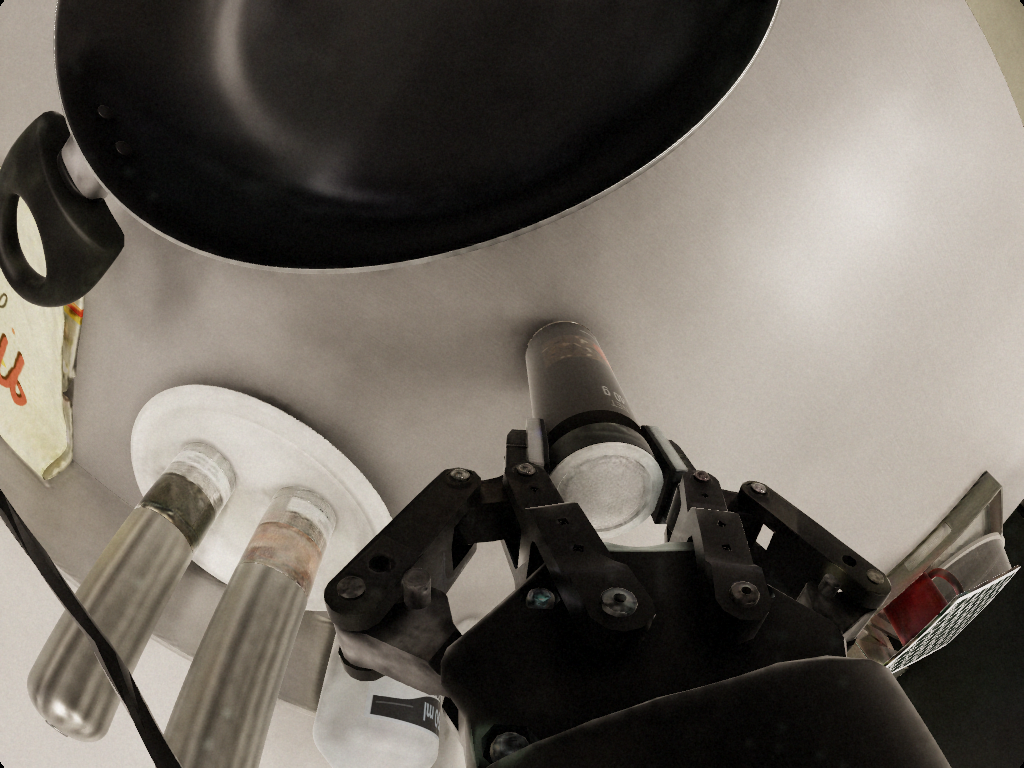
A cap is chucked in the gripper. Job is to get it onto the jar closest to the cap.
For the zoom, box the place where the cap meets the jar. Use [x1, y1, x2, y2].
[500, 370, 710, 580]
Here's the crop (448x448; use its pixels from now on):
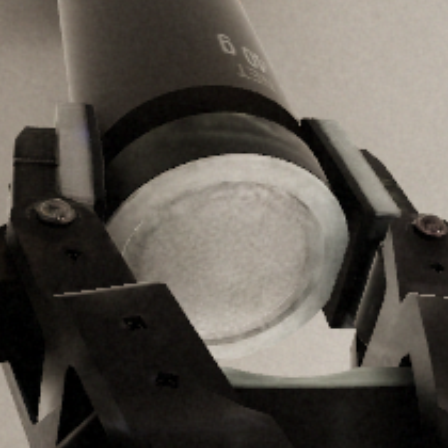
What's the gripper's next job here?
Tilt the cap's rear end 3.7 degrees away from the camera, pivoting on its leading end. Then push it straight on.
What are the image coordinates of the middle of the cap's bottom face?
[207, 220]
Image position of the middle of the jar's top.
[198, 185]
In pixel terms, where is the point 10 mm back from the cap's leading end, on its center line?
[219, 257]
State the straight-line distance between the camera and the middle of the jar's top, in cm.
16.1 cm
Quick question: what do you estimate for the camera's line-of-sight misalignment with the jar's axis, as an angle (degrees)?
39.4 degrees
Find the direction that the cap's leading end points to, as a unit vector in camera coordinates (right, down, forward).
[-0.01, -0.41, 0.91]
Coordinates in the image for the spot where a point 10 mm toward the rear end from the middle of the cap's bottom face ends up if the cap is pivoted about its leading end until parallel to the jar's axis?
[219, 260]
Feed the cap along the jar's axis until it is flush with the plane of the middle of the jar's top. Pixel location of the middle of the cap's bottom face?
[198, 185]
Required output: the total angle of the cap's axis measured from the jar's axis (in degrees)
3.7 degrees
